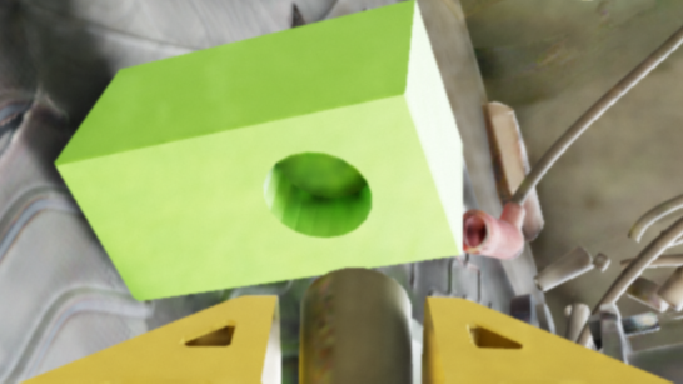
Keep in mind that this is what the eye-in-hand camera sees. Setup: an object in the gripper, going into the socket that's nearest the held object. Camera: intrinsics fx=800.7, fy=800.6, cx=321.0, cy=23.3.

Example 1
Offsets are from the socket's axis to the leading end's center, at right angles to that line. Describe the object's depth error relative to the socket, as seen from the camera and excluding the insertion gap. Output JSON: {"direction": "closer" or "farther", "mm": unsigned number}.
{"direction": "closer", "mm": 14.0}

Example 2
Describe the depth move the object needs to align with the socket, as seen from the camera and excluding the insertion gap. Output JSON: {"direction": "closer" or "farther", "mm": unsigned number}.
{"direction": "farther", "mm": 14.0}

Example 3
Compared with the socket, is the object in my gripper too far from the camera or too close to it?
It's too close to the camera.

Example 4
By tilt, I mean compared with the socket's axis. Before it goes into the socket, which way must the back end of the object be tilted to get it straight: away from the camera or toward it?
The back end must be tilted 3.1° away from the camera.

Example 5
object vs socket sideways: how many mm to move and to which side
8.4 mm, left

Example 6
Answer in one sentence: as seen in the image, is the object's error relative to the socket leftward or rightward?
Its error is rightward.

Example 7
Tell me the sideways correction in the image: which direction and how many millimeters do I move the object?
Left, 8.4 mm

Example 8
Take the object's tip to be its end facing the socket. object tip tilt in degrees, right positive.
-6.3

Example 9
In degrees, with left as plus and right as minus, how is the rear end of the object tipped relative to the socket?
-6.3°

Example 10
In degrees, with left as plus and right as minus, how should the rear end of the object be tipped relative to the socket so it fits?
+6.3°
